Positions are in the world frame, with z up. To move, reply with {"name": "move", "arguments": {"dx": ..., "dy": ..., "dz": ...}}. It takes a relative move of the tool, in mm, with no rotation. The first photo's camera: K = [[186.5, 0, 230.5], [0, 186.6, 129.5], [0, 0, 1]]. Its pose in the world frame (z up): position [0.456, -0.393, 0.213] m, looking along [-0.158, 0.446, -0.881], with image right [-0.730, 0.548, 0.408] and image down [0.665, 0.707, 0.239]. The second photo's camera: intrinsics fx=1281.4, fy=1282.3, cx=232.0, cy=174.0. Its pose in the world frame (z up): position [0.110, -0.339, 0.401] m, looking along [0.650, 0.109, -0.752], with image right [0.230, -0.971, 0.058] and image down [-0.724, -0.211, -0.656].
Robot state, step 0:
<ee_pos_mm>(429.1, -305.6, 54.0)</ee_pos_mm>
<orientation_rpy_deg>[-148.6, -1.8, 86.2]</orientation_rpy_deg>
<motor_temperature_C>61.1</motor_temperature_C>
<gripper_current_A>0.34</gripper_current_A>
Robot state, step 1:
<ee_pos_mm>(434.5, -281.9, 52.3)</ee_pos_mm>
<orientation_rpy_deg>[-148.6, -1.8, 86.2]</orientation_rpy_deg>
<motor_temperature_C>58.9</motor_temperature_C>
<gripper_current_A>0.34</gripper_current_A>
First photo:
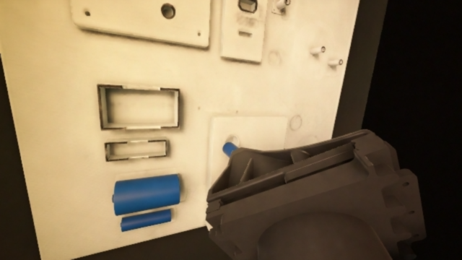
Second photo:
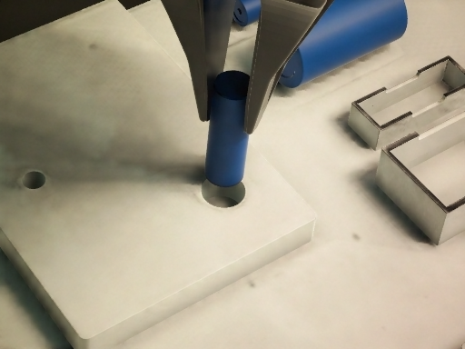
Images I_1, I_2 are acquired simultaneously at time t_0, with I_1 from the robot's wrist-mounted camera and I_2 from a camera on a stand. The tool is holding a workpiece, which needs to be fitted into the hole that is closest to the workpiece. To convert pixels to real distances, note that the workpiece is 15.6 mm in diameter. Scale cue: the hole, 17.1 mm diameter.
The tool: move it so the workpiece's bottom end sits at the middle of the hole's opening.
{"name": "move", "arguments": {"dx": -7.5, "dy": -1.6, "dz": -1.6}}
